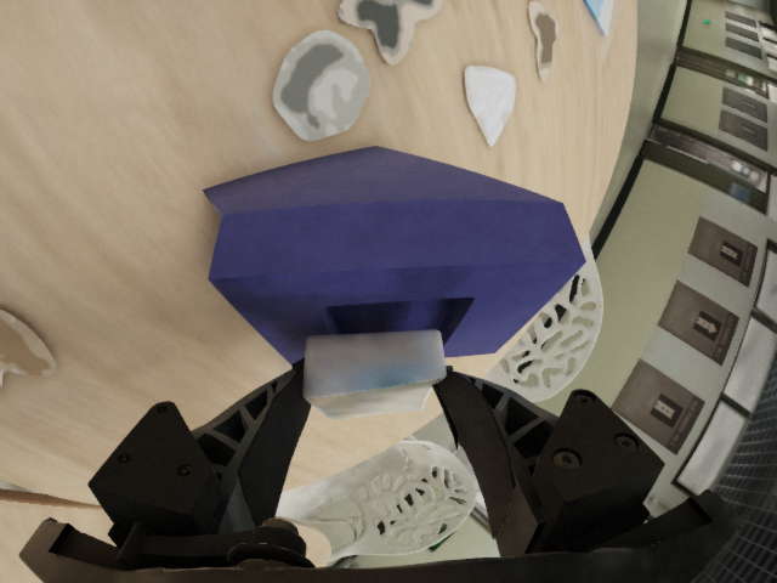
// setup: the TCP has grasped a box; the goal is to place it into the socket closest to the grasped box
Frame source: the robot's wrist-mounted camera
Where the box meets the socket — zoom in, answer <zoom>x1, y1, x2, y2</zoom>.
<zoom>210, 190, 510, 490</zoom>
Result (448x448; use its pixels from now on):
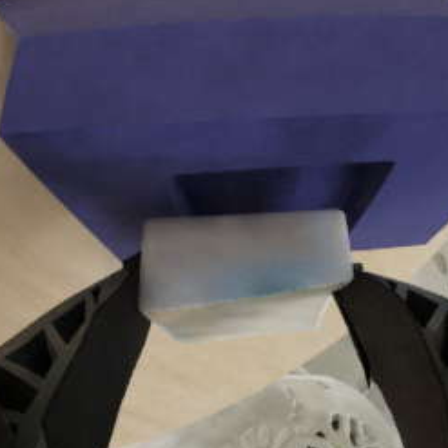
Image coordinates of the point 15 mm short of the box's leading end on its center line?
(247, 302)
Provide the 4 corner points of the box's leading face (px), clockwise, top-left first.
(140, 213), (344, 205), (319, 280), (178, 285)
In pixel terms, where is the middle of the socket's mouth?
(275, 215)
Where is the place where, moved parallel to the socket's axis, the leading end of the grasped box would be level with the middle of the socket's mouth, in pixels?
(244, 231)
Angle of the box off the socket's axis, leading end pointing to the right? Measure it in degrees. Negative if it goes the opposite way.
+1
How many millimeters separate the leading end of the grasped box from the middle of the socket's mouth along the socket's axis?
7.4 mm
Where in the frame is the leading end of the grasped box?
(246, 254)
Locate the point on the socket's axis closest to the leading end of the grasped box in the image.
(277, 240)
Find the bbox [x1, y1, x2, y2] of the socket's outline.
[158, 160, 397, 249]
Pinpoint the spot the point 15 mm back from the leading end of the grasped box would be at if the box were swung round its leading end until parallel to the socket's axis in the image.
(248, 303)
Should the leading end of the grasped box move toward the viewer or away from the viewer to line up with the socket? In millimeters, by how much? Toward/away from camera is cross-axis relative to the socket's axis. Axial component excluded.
13.3 mm toward
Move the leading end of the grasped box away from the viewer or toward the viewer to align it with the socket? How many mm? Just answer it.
13.3 mm toward
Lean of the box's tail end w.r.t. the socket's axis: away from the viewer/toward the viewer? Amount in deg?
6° toward
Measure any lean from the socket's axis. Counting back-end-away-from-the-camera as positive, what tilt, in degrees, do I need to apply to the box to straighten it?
6 degrees
